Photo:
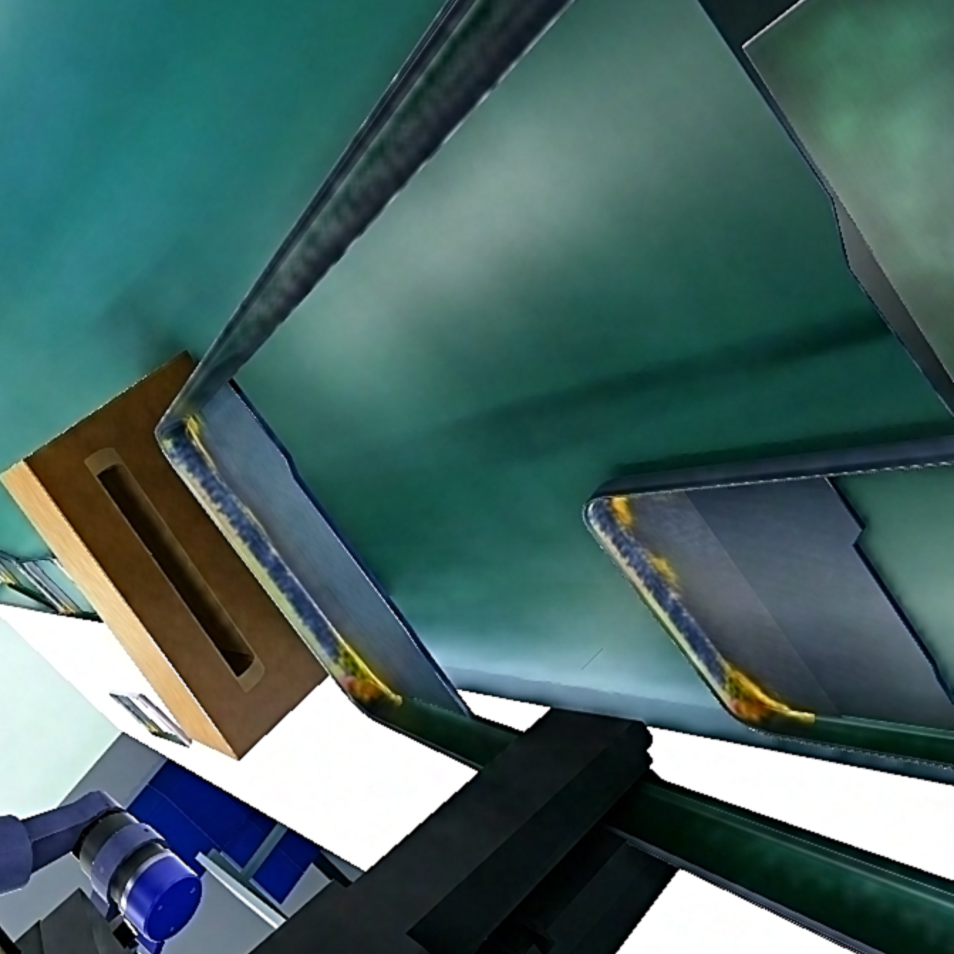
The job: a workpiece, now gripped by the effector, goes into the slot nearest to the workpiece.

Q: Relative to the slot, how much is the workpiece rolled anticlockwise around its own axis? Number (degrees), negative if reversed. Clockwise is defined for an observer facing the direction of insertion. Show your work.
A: Across its leading end, its midline runs from [175, 442] to [360, 689]
Matched to the slot, that would run from [177, 441] to [359, 690]
So it's rolled about 1° anticlockwise
Answer: 1
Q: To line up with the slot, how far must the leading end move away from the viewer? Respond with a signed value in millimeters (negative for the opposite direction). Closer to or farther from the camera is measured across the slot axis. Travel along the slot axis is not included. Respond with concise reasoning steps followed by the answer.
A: Leading end at [269, 567], slot at [179, 571]
Gap along the axis ≈ 78.9 mm
Pushed straight in, it lands at [150, 569]
Its miss has a component of 29.5 px toward the viewer
Scale that way ≈ 3.05 px/mm
Offset = 29.5 / 3.05 = 9.7 mm
Answer: 9.7
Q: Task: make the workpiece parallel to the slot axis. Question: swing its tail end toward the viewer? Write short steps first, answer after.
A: Leading end at [269, 567]
50 mm back along its center line: [345, 566]
If it were straight, that would be at [409, 565]
The difference has a component of 58.8 px toward the viewer
At about 5.11 px/mm, that's 58.8 / 5.11 = 11.5 mm
Its tail end leans asin(11.5 / 50) = 13° that way, so its leading end points away from the viewer
Answer: no
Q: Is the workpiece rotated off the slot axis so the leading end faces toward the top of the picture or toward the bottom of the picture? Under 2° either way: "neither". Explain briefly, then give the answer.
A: Leading end at [269, 567]
50 mm back along its center line: [345, 566]
If it were straight, that would be at [409, 565]
The difference has a component of 0.0 px toward the top of the picture
At about 6.13 px/mm, that's 0.0 / 6.13 = 0.0 mm
Its tail end leans asin(0.0 / 50) = 0° that way
Answer: neither
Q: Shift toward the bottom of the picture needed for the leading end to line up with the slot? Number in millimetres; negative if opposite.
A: 0.8
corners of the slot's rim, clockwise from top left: [96, 475], [119, 459], [257, 660], [237, 678]
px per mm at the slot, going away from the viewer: 3.0
